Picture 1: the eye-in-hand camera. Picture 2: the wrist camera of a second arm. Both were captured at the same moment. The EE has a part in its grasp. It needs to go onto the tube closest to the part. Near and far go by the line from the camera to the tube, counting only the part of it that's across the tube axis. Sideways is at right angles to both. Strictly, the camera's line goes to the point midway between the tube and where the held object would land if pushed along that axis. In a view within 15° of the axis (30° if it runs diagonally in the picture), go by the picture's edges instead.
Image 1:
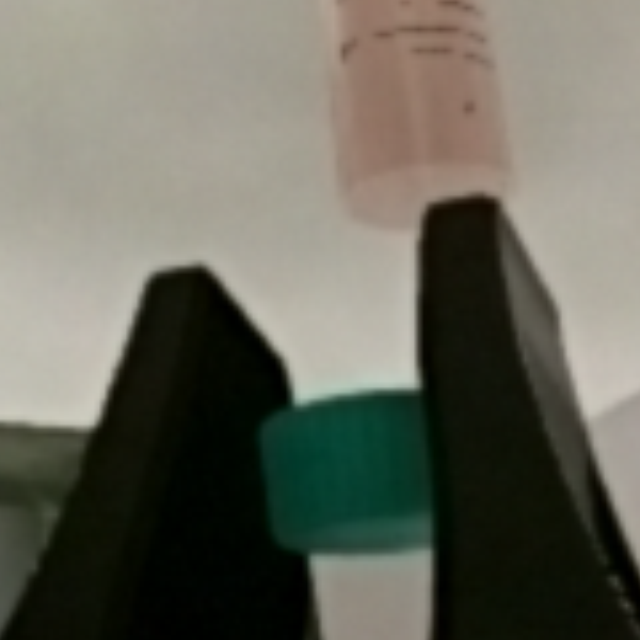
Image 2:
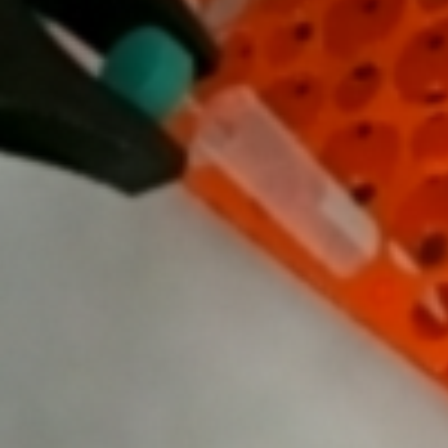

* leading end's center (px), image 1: (378, 422)
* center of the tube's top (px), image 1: (428, 200)
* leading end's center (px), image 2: (155, 92)
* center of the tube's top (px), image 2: (223, 117)
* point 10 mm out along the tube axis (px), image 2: (200, 93)
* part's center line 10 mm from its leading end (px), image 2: (130, 66)
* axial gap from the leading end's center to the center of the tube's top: 21.4 mm
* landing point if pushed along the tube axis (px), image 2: (207, 142)
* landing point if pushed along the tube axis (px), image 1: (356, 205)
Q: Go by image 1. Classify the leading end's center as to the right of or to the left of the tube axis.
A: left
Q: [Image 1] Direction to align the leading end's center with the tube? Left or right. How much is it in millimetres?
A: right, 6.8 mm
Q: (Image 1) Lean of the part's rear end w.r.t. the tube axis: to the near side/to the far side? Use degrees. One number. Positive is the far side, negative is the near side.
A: -1.2
